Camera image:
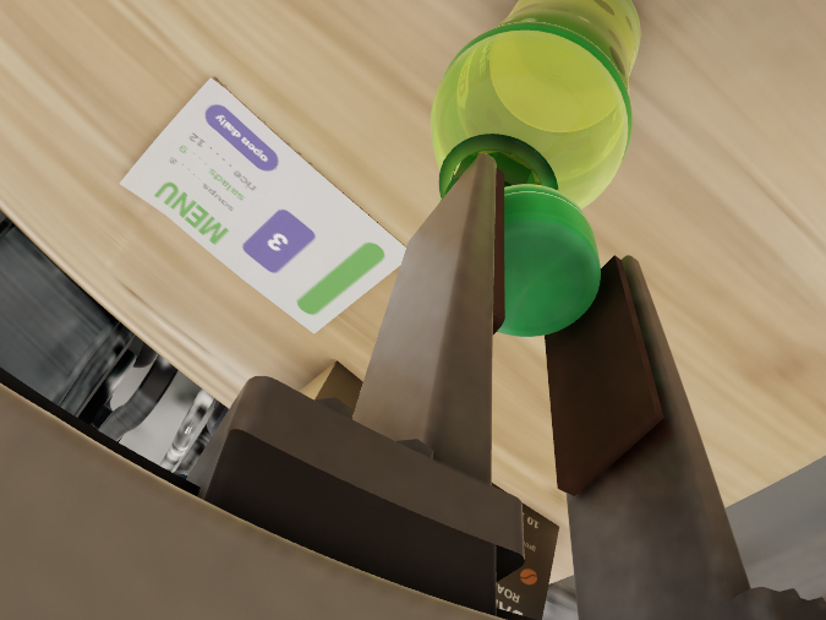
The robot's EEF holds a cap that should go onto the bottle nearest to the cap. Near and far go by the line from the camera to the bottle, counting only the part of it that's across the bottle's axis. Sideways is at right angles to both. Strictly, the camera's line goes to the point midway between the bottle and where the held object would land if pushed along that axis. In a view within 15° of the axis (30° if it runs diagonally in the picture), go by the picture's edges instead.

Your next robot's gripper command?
Swing the cap's back end 12.0° left and 5.2° away from the camera, pivoting on its leading end. Move the cap 11.0 mm left and 7.9 mm away from the camera. Then guide it straight on.
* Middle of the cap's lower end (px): [525, 243]
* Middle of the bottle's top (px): [484, 216]
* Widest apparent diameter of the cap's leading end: 134 px
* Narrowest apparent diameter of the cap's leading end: 113 px
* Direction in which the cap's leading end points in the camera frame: [-0.06, -0.53, 0.85]
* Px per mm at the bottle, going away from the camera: 3.4
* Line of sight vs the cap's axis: 32.1°
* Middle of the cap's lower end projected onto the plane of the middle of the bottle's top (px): [537, 208]
